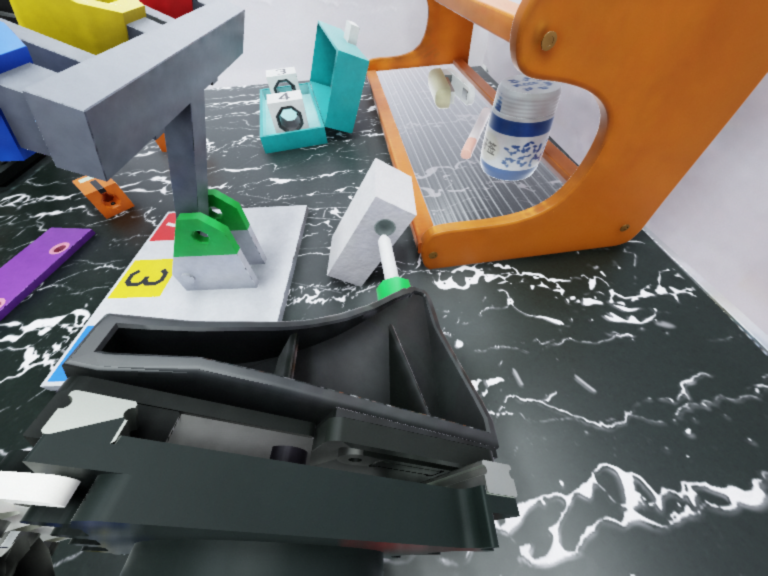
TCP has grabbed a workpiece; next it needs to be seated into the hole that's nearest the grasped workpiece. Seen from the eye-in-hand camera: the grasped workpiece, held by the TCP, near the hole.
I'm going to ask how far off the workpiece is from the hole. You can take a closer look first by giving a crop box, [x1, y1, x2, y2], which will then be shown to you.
[330, 180, 430, 280]
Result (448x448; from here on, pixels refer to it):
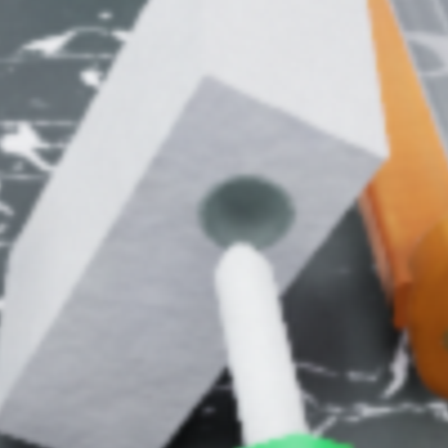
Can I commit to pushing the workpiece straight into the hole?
No. Tilt the workpiece's rear end 7° left, pivoting on its leading end. Move the workpiece 4 mm farther from the camera. Then guide it straight in.
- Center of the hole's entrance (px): (246, 214)
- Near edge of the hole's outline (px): (245, 179)
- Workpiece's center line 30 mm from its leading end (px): (270, 409)
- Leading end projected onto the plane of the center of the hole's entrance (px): (237, 192)
